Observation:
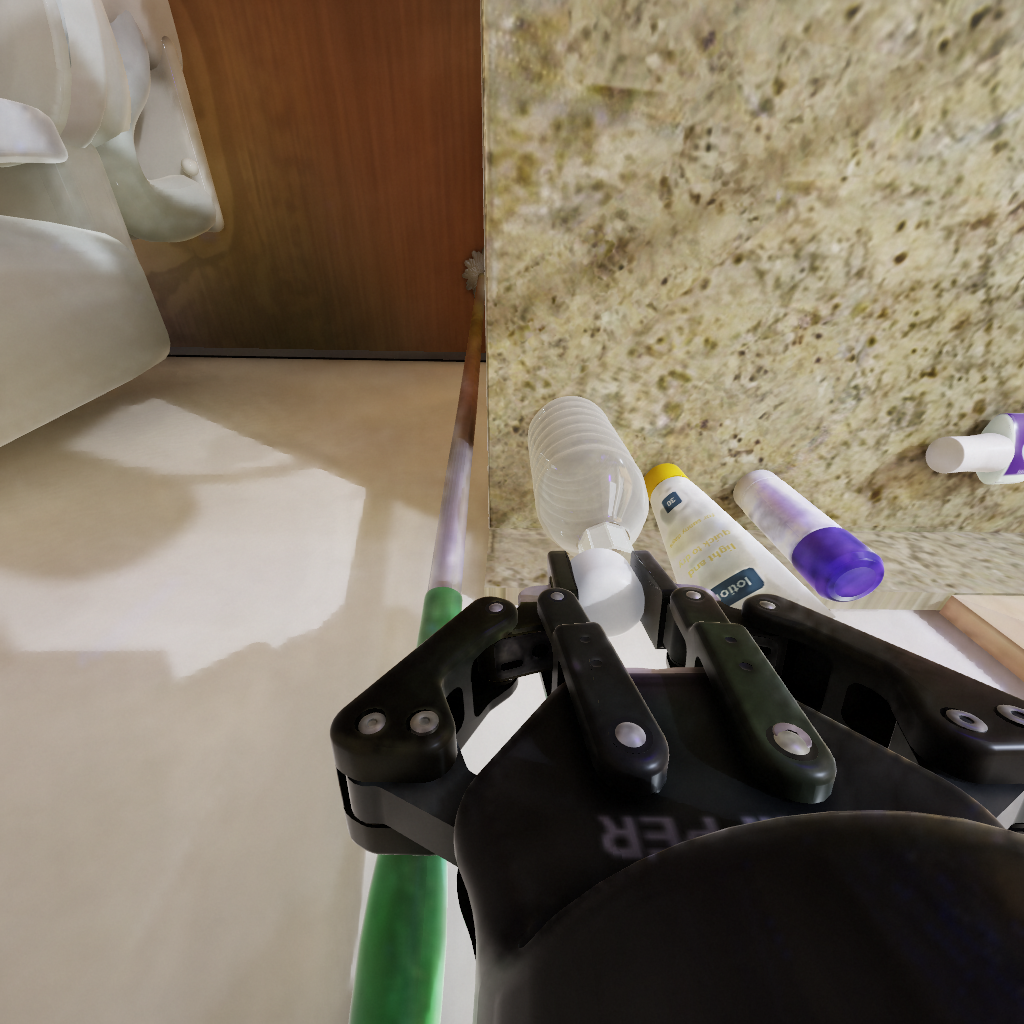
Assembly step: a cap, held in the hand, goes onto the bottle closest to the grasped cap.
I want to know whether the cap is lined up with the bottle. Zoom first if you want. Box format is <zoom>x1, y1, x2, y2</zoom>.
<zoom>520, 500, 670, 650</zoom>
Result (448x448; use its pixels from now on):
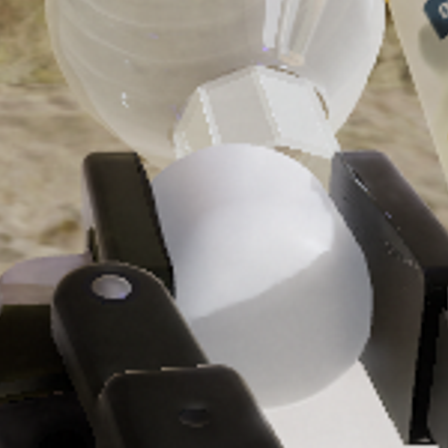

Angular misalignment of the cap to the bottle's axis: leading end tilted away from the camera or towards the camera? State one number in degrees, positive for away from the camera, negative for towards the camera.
15.0
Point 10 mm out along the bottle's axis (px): (292, 252)
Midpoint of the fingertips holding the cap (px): (229, 211)

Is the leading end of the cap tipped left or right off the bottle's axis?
Left

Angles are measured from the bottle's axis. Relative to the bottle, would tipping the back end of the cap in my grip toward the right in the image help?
No
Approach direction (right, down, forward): [0.00, -0.51, 0.86]
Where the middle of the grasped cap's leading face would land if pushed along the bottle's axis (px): (224, 215)

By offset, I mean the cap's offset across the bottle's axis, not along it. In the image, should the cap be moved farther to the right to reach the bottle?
Yes
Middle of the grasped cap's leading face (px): (231, 241)
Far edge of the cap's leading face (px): (261, 332)
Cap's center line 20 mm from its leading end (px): (262, 311)
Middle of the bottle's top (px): (276, 205)
